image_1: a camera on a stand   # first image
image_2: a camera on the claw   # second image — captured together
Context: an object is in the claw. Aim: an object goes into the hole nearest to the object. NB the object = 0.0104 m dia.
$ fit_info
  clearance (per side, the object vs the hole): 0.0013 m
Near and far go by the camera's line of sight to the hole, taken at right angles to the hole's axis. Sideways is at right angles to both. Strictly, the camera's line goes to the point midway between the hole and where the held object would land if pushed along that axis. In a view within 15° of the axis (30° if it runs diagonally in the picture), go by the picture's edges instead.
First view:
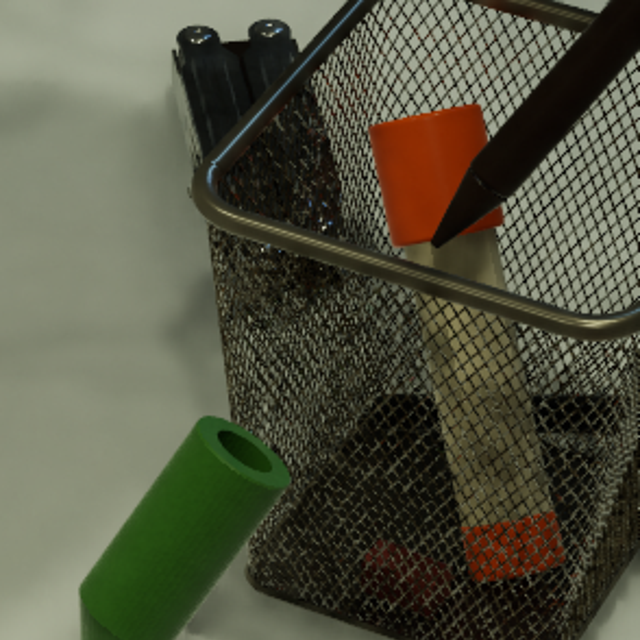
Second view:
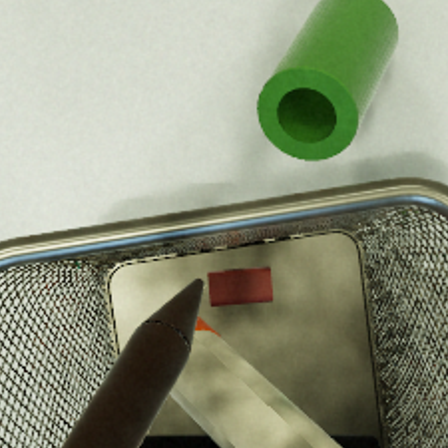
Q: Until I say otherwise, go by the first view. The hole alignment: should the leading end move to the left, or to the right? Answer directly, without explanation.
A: left
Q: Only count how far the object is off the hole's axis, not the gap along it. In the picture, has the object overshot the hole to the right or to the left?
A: It has overshot to the right.
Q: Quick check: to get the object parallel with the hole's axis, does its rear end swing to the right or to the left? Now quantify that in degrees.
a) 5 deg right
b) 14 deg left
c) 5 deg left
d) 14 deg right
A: c
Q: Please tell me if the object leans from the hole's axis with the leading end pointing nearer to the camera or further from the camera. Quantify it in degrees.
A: nearer, 3 deg
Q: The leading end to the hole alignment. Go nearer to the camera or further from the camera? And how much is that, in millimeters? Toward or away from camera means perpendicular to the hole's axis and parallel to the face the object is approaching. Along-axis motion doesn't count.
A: nearer, 3.0 mm
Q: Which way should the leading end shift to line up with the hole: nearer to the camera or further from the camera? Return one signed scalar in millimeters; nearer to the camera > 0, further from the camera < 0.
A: +3.0
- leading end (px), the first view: (433, 245)
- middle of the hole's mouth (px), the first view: (244, 451)
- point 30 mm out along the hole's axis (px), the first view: (329, 334)
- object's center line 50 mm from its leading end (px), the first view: (603, 50)
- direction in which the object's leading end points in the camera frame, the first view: [-0.62, 0.73, 0.31]
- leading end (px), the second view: (199, 282)
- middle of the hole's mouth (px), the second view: (306, 115)
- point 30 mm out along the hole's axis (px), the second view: (266, 187)
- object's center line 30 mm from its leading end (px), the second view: (129, 399)
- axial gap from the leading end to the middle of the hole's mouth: 56.0 mm
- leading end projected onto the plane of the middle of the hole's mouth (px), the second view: (284, 133)
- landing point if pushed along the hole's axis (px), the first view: (273, 465)
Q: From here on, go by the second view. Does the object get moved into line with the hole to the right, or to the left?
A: right
